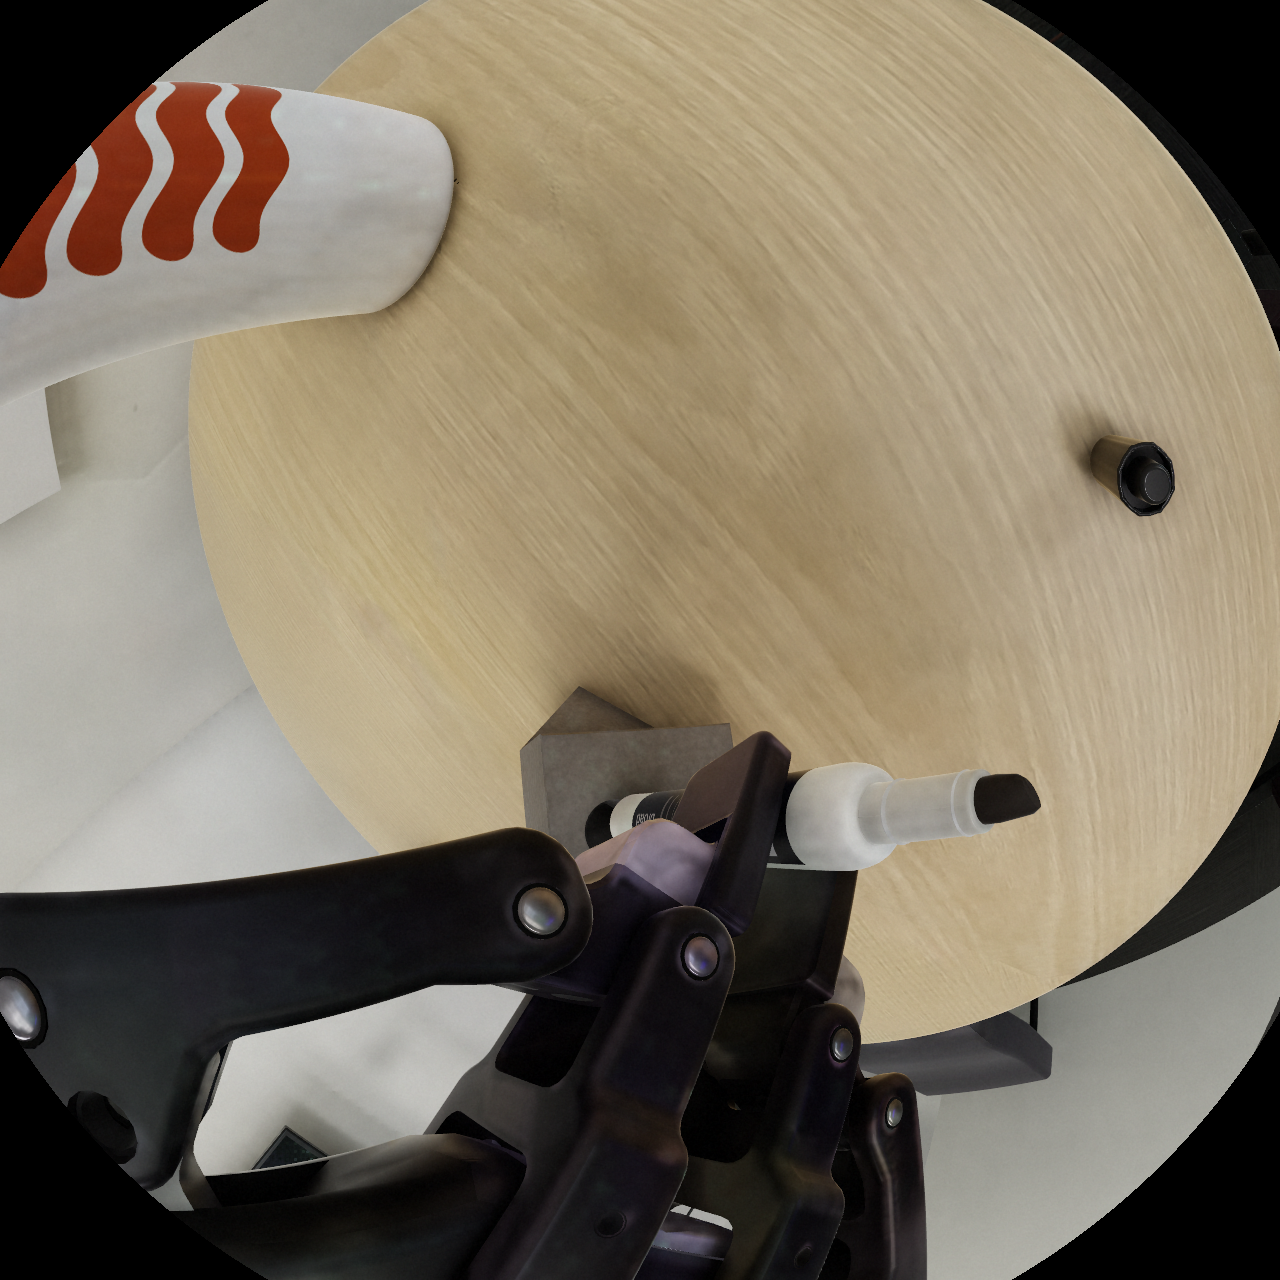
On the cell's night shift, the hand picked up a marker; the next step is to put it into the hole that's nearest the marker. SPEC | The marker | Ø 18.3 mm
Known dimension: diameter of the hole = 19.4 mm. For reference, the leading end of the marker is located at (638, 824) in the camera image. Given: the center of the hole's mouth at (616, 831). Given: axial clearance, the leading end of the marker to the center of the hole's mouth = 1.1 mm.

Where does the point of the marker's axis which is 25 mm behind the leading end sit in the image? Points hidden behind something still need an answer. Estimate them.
(674, 824)
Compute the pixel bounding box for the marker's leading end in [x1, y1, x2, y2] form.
[609, 794, 666, 854]
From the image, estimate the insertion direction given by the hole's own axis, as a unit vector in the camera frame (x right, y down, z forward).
[-0.36, 0.32, 0.87]
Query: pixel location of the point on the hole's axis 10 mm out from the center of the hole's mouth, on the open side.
(628, 832)
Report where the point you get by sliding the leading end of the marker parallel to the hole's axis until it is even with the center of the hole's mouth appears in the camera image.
(637, 824)
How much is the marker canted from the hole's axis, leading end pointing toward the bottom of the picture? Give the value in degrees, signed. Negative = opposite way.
0
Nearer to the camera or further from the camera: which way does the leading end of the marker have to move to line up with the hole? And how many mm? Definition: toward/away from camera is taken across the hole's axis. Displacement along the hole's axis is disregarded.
nearer, 6 mm
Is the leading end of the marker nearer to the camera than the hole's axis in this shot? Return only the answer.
no
